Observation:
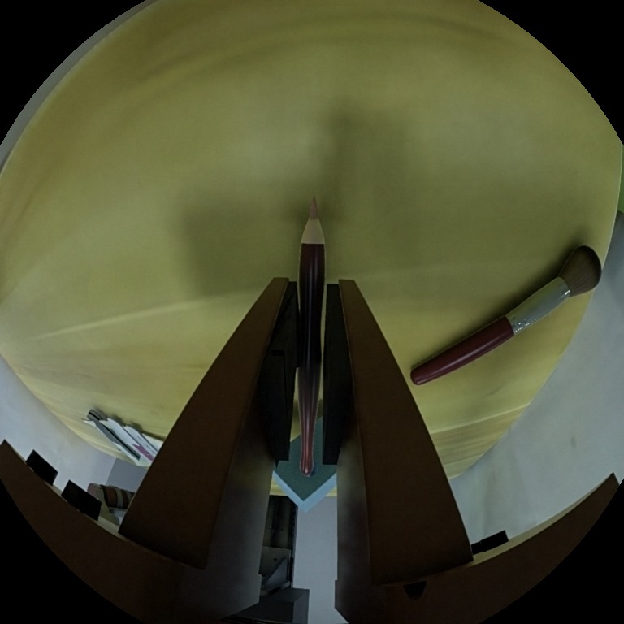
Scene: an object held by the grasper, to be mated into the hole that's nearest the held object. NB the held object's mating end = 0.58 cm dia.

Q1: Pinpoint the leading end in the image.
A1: [306, 475]
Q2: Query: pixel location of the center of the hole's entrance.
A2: [308, 468]
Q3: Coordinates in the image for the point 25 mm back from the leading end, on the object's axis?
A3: [307, 441]
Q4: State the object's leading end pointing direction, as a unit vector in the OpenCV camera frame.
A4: [-0.03, 0.95, 0.31]
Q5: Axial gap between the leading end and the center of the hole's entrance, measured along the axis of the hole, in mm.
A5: 17.8 mm
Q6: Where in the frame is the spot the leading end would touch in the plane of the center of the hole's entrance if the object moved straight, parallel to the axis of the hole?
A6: [306, 483]
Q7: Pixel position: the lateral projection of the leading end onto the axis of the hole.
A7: [308, 458]
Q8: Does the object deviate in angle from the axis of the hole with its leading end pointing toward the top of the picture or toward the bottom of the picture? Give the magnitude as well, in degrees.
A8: 19° down
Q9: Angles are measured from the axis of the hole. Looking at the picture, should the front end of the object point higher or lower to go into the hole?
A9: higher
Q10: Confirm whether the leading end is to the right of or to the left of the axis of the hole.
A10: left
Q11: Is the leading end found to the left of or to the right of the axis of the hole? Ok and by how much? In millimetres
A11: 0.9 mm left
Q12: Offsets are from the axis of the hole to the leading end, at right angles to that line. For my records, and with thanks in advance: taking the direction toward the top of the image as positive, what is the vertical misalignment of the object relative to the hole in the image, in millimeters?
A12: -9.0 mm
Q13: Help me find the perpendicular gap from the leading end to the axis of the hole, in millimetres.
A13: 9.0
